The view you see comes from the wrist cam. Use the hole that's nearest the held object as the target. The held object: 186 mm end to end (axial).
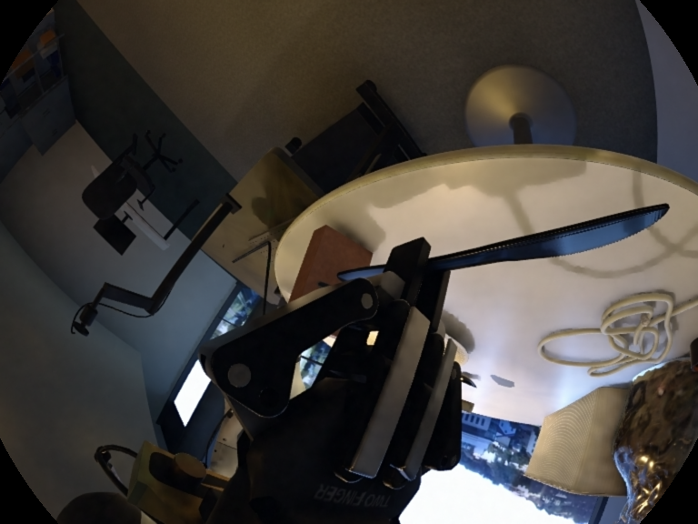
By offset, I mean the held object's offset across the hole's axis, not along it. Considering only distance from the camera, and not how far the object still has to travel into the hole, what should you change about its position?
Move it farther from the camera
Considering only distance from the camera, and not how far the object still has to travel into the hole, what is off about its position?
It is too close to the camera
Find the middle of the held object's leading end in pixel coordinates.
(342, 280)
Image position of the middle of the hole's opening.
(330, 289)
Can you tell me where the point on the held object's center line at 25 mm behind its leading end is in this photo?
(365, 276)
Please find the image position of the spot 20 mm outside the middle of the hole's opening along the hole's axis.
(344, 287)
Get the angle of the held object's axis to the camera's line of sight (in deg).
35°
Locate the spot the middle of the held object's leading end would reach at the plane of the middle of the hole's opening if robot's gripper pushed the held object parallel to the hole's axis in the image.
(326, 283)
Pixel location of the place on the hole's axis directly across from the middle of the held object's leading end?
(346, 287)
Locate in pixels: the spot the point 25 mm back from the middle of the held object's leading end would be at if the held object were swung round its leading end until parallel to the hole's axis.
(364, 276)
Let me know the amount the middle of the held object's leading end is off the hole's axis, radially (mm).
6.1 mm
